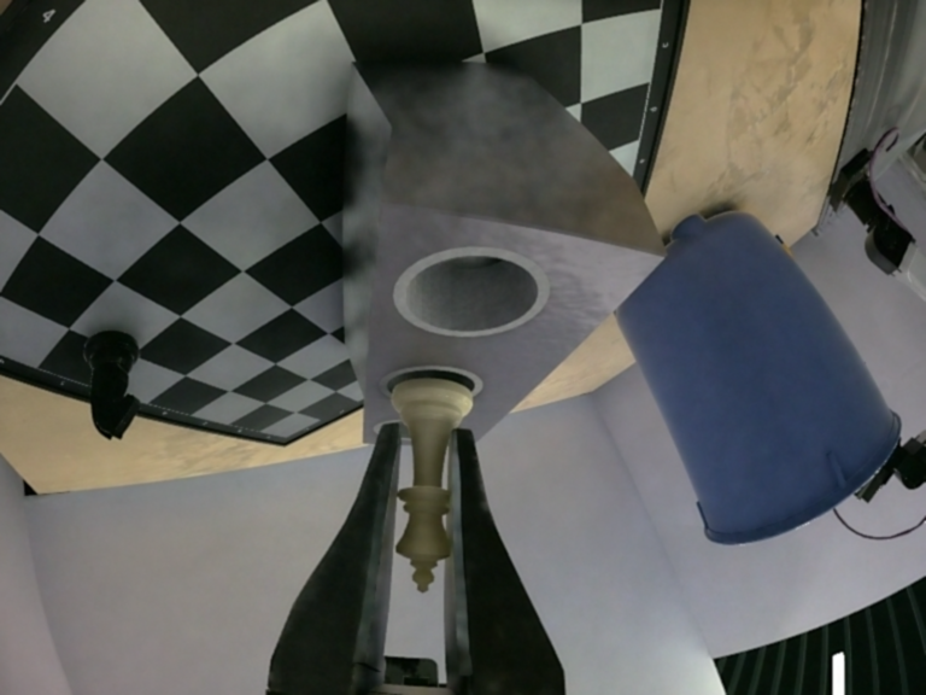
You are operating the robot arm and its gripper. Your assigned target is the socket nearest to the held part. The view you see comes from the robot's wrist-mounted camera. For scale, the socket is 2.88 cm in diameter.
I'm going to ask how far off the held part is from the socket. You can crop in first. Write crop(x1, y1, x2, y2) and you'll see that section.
crop(230, 325, 600, 695)
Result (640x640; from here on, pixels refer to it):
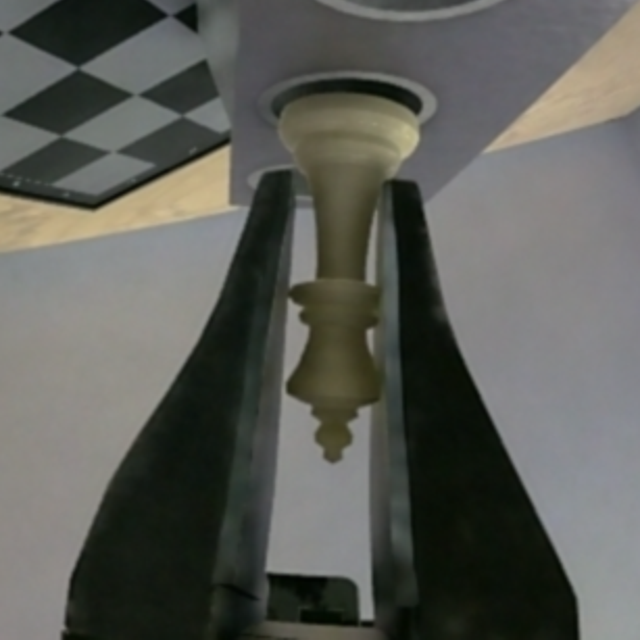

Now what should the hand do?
Swing the held part's tail end 4° to the right and 2° further from the camera, pivoting on its leading end. Then push it straight in.
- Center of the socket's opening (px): (346, 109)
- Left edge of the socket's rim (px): (270, 109)
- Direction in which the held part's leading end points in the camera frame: [0.02, -0.87, 0.49]
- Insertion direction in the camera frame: [-0.04, -0.89, 0.46]
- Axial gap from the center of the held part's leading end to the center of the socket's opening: 2.6 mm
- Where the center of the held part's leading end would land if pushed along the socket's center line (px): (349, 108)
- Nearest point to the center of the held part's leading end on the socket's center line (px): (347, 122)
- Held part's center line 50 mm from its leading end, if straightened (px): (355, 395)
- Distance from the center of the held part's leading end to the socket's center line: 0.6 mm
